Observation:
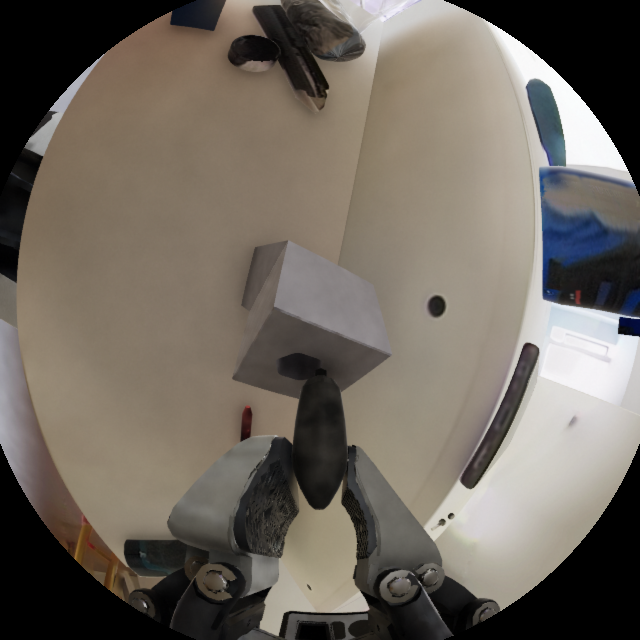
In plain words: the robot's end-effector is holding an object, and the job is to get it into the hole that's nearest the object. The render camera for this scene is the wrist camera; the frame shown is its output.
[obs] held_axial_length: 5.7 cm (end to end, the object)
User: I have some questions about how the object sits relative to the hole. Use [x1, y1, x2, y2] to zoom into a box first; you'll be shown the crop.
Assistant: [160, 300, 410, 550]
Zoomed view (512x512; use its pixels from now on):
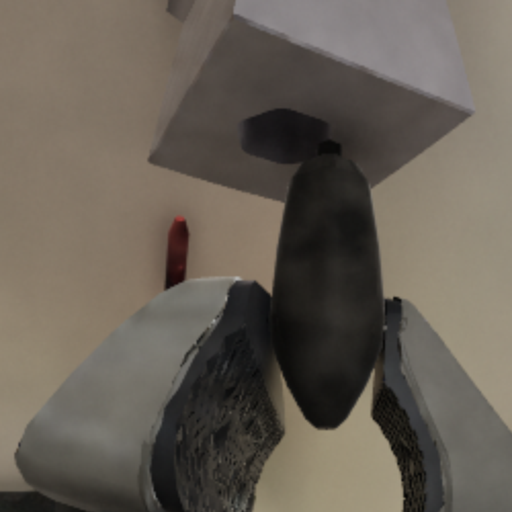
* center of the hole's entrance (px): (285, 138)
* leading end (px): (329, 148)
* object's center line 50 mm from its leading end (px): (326, 385)
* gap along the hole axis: 0.9 mm
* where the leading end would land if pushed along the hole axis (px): (329, 145)
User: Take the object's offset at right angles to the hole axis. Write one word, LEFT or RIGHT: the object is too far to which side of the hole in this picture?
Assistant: RIGHT
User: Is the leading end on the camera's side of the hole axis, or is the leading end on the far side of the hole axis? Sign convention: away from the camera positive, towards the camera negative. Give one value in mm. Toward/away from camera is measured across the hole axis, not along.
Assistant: +2.1
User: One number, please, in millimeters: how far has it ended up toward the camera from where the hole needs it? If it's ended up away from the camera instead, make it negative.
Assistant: -2.1 mm
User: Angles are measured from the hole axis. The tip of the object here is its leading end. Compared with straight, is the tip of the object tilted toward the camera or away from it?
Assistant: The tip is tilted 10° away from the camera.
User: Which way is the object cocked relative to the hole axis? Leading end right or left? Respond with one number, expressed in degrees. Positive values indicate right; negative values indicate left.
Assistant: +2
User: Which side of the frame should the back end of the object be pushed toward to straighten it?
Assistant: Right
